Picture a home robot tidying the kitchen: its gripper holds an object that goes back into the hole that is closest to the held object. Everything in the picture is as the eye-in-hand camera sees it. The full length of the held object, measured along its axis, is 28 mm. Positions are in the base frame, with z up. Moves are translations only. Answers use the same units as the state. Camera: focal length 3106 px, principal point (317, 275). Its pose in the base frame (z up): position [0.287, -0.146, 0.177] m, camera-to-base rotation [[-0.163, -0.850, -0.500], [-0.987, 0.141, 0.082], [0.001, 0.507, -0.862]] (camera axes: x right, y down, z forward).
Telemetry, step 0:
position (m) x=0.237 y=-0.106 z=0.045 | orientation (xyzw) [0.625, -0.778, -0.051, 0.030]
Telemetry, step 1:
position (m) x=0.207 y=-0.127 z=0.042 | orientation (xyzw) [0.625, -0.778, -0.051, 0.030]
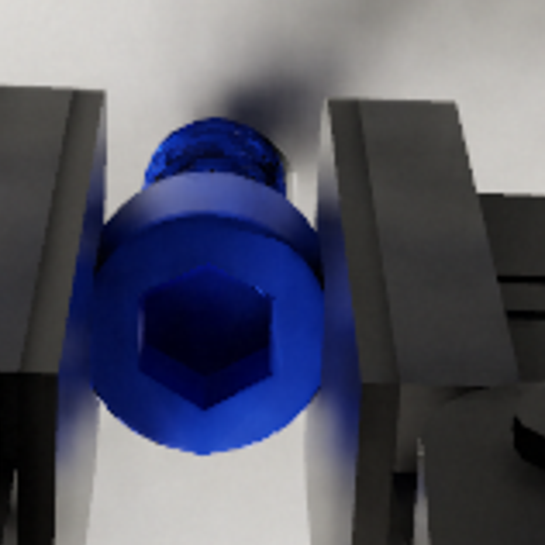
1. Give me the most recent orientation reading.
[0.625, -0.778, -0.051, 0.030]
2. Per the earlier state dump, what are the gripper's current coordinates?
x=0.207 y=-0.127 z=0.042
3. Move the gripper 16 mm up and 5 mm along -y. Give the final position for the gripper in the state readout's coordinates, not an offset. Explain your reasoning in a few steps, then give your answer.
Now at x=0.207 y=-0.127 z=0.042
Move by x=0.000 y=-0.005 z=0.016
x: 0.207 + 0.000 = 0.207
y: -0.127 - 0.005 = -0.132
z: 0.042 + 0.016 = 0.058
So: x=0.207 y=-0.132 z=0.058
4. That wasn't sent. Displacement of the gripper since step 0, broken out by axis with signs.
x=-0.030 y=-0.021 z=-0.003
